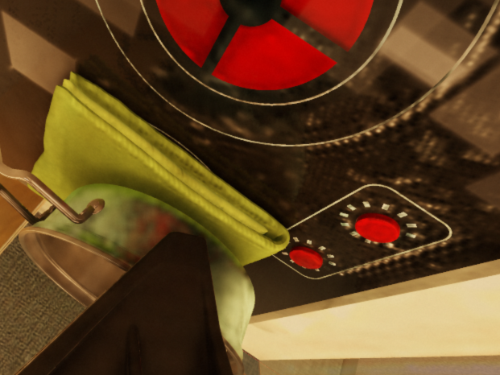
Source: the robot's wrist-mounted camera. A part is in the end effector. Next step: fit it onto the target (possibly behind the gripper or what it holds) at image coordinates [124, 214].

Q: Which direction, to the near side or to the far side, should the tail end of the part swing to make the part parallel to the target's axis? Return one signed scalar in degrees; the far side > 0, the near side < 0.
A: -1
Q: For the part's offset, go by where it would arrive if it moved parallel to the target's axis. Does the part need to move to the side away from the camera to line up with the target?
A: Yes
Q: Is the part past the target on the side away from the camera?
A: No
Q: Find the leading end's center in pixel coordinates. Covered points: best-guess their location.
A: (160, 248)
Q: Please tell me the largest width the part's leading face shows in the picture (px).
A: 199 px
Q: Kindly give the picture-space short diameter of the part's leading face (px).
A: 74 px
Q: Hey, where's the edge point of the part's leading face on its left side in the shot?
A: (80, 194)
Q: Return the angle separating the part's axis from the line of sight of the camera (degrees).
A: 69 degrees
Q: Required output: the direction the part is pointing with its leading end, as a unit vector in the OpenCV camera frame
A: [0.48, -0.71, 0.52]
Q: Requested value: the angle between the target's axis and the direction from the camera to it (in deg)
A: 67 degrees
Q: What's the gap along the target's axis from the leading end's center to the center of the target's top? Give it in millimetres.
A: 8.1 mm
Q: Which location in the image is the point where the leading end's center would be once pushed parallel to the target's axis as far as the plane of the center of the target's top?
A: (169, 233)
